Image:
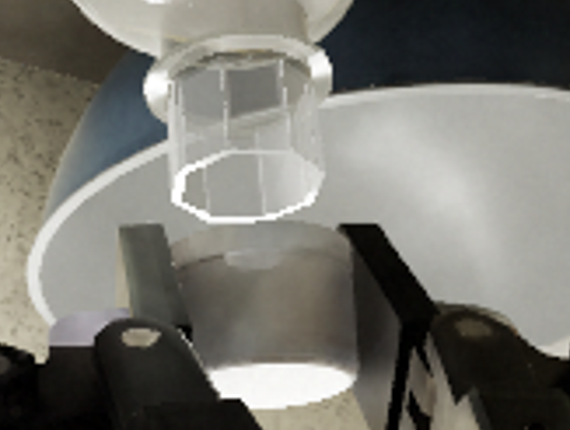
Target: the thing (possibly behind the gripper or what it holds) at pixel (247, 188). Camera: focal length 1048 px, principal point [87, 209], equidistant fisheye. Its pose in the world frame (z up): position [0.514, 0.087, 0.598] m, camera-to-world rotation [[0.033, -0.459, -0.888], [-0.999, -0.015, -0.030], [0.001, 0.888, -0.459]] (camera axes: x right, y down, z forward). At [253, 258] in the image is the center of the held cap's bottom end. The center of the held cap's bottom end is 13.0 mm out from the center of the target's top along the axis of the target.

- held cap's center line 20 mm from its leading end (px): [262, 378]
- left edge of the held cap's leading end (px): [156, 266]
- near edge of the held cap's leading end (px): [250, 219]
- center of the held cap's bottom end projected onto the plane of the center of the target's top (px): [248, 187]

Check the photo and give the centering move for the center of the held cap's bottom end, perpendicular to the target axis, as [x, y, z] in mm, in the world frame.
[-0.2, 0.1, 0.0]

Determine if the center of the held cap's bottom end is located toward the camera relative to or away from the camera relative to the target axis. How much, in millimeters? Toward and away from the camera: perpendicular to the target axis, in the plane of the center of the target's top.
0 mm

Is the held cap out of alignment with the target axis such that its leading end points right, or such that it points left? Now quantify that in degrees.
0°

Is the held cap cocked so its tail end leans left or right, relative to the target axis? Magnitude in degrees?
0°

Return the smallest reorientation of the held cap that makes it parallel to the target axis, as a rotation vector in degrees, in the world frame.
[-1, 3, 0]

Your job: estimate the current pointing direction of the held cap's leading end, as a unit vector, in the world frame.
[0.05, 0.02, -1.00]
